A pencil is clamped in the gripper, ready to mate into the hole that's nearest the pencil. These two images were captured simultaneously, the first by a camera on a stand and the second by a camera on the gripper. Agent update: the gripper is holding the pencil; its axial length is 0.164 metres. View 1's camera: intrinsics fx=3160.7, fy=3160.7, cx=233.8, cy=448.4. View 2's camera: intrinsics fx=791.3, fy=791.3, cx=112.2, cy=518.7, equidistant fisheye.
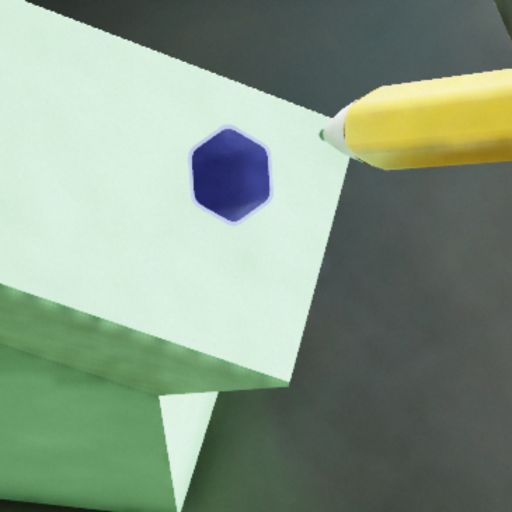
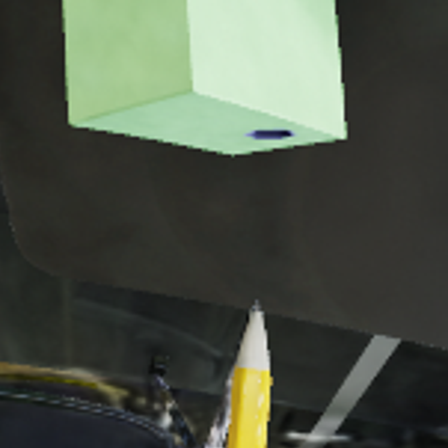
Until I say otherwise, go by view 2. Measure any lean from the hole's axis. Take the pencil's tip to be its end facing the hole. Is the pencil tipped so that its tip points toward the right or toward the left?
Its tip points toward the right.

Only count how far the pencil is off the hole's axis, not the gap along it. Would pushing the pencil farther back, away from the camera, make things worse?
No

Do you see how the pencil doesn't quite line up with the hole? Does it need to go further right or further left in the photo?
It needs to go further right.

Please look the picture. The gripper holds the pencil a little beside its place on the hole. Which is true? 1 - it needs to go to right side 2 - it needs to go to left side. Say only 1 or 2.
1

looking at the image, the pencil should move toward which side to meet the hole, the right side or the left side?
the right side
